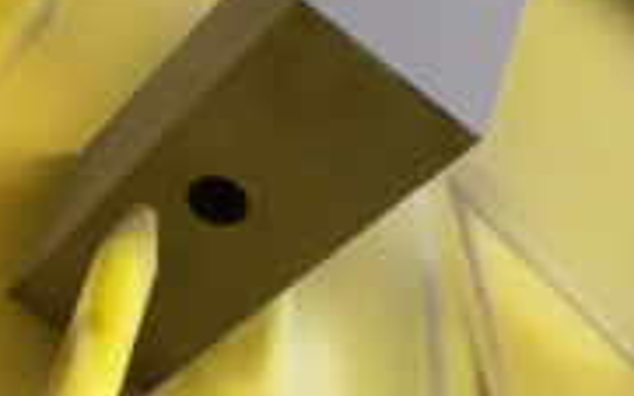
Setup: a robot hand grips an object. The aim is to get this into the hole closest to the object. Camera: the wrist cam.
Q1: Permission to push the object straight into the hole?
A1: No. Swing the object's tail end 4° left and 10° away from the camera, pivoting on its leading end. Move the object 9 mm right and 7 mm away from the camera. Then guide it straight in.

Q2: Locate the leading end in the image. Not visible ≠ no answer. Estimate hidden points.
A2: (142, 216)

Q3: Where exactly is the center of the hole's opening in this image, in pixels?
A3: (217, 201)

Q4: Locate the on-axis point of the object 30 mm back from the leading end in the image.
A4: (95, 352)

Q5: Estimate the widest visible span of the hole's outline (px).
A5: 63 px

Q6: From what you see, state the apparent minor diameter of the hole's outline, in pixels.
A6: 48 px

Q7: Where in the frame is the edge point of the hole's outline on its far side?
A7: (206, 222)

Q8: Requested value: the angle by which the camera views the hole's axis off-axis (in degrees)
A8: 43°

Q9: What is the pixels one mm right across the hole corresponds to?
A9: 7.0

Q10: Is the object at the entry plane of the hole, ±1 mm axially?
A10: No

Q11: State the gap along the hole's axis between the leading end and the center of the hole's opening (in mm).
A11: 16 mm

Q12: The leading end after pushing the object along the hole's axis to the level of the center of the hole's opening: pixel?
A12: (177, 142)

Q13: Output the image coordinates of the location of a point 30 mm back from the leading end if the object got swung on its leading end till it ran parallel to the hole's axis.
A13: (66, 374)
